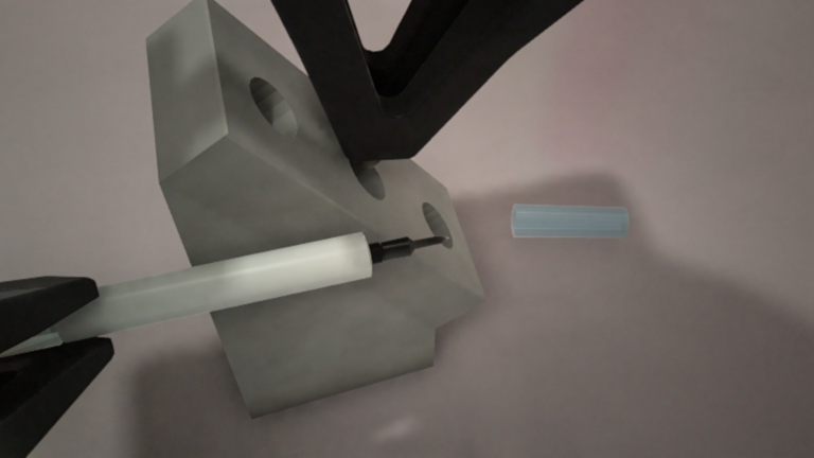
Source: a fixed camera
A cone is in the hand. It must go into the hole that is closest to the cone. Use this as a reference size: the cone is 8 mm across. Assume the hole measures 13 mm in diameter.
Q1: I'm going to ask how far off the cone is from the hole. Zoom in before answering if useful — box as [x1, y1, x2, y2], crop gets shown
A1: [270, 90, 440, 260]
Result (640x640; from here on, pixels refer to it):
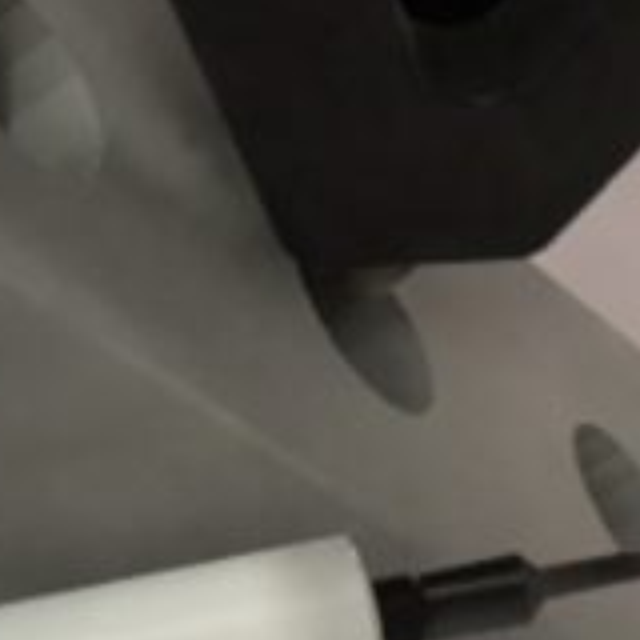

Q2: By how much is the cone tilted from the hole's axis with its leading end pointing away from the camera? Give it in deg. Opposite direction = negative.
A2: 8

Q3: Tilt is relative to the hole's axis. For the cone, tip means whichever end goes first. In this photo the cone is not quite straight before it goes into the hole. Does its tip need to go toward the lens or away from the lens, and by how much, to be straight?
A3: Toward the lens, 8°

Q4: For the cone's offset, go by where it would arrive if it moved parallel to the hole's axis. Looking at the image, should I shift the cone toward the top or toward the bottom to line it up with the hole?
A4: Shift it toward the bottom of the image.

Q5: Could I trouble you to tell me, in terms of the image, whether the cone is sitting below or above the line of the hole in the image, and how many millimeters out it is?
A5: Above, 4.3 mm

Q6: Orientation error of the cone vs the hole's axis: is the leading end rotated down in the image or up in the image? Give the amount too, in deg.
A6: Down, 7°
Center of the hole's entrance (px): (364, 316)
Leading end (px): (339, 240)
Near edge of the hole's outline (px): (330, 340)
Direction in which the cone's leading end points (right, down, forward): [-0.69, 0.54, 0.47]
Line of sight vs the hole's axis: 70°
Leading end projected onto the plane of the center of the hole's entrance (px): (324, 250)
